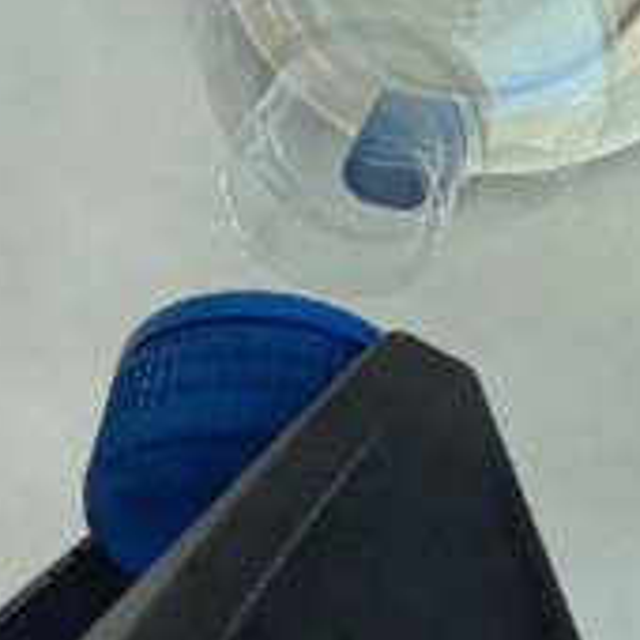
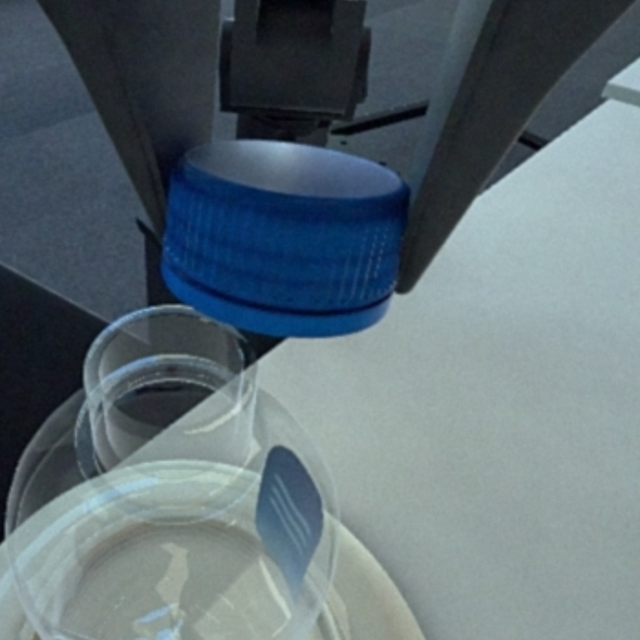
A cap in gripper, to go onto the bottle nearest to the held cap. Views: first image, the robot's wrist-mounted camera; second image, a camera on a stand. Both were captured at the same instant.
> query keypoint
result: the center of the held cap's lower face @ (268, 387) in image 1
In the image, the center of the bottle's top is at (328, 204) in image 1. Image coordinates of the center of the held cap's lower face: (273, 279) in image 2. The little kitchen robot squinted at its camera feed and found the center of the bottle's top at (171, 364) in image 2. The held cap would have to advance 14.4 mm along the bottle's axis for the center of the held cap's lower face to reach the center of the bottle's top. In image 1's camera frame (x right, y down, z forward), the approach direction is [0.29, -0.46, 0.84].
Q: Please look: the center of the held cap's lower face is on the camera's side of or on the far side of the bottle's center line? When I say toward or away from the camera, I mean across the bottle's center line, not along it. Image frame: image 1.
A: far side
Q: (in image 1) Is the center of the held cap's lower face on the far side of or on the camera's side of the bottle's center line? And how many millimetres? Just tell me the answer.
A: 14.8 mm to the far side
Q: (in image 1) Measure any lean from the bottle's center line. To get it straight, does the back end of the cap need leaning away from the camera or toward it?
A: Toward the camera
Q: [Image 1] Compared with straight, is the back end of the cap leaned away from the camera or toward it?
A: Away from the camera
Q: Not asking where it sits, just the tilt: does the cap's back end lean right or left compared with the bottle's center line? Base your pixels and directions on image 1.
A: right
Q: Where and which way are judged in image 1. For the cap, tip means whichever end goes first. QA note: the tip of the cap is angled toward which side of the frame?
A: Left
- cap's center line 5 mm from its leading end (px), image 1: (262, 430)
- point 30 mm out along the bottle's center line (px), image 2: (169, 200)
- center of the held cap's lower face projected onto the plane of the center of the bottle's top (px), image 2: (264, 348)
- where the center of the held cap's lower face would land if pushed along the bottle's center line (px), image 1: (306, 302)
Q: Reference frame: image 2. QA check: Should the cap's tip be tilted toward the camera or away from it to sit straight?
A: The tip should be tilted 15.7° away from the camera.
